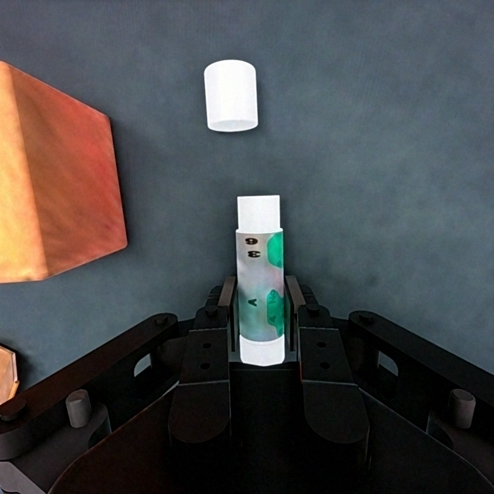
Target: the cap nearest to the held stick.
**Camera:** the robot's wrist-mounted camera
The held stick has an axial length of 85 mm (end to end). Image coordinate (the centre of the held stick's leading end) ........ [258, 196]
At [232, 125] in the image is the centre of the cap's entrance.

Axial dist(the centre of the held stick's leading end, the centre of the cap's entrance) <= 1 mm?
No
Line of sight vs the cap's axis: 77°
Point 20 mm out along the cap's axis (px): [235, 169]
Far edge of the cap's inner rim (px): [233, 130]
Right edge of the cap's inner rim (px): [254, 124]
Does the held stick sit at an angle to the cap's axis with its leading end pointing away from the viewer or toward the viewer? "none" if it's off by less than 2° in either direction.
none
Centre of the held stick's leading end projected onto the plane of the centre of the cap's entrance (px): [255, 123]
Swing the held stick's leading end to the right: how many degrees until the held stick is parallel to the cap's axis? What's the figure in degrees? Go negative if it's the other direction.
-1
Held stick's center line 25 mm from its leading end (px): [259, 246]
